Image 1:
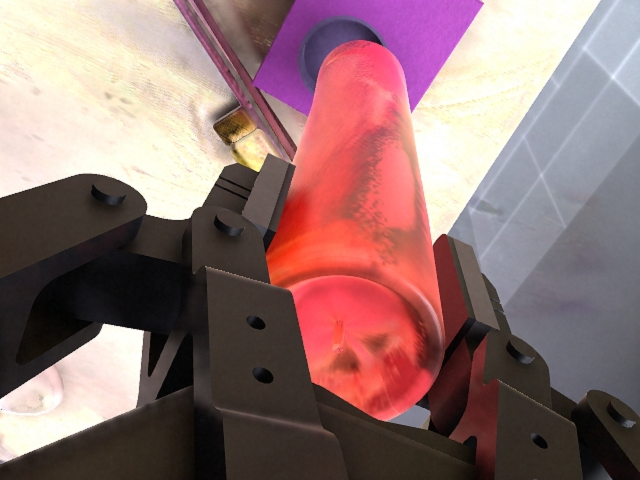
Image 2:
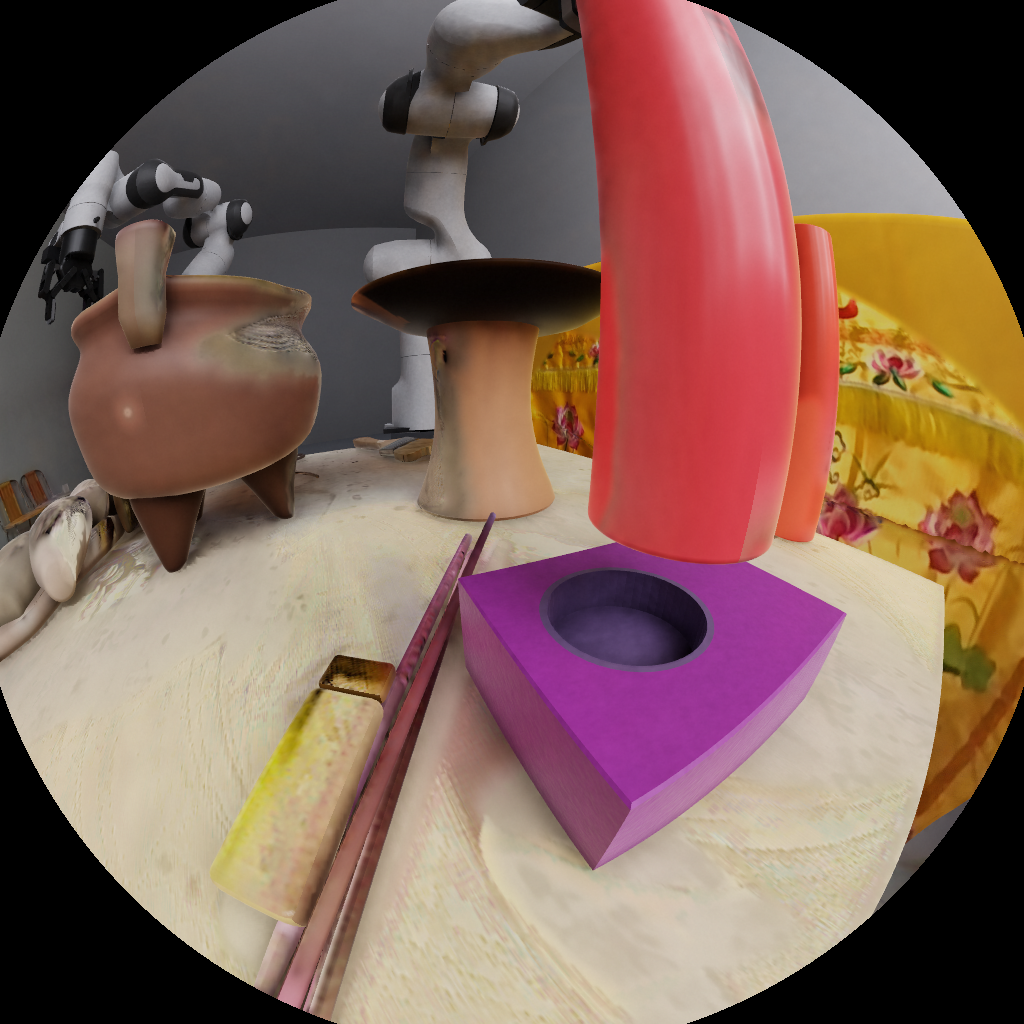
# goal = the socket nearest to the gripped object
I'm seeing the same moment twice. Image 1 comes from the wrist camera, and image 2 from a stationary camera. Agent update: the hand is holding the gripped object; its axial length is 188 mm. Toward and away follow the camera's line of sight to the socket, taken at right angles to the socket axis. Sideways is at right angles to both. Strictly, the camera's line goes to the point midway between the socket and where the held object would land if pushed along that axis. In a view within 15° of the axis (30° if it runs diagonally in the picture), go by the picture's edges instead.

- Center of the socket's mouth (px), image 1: x=343, y=62
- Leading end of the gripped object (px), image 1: x=361, y=83
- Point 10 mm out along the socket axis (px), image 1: x=342, y=68
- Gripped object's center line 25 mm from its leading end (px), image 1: x=359, y=100
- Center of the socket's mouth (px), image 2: x=628, y=609
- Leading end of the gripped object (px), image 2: x=679, y=524
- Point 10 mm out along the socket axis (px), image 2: x=634, y=572
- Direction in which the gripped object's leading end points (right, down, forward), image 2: [-0.01, 0.95, 0.32]
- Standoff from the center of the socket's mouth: 24.0 mm
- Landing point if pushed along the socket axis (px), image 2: x=659, y=626
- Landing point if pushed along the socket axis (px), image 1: x=362, y=69
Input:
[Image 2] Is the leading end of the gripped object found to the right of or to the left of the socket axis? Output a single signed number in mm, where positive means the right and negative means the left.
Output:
7.9
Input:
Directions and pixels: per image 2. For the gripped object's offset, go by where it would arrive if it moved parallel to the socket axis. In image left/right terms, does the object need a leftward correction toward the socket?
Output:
Yes
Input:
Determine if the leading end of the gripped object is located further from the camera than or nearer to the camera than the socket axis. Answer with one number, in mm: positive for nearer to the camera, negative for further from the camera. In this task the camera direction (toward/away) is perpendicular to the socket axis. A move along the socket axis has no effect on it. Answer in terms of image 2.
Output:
4.3
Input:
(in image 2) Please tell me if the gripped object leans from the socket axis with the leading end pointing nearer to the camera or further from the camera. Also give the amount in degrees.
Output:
1° nearer
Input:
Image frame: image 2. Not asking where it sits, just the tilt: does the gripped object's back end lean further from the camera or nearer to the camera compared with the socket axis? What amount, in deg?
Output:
1° further
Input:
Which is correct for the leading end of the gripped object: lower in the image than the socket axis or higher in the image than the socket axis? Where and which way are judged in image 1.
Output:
Lower
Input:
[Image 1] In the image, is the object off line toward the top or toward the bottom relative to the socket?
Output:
Toward the bottom
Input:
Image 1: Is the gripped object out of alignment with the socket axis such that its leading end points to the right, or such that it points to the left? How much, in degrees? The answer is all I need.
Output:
0°
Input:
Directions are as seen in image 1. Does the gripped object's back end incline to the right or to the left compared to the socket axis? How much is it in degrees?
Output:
0°
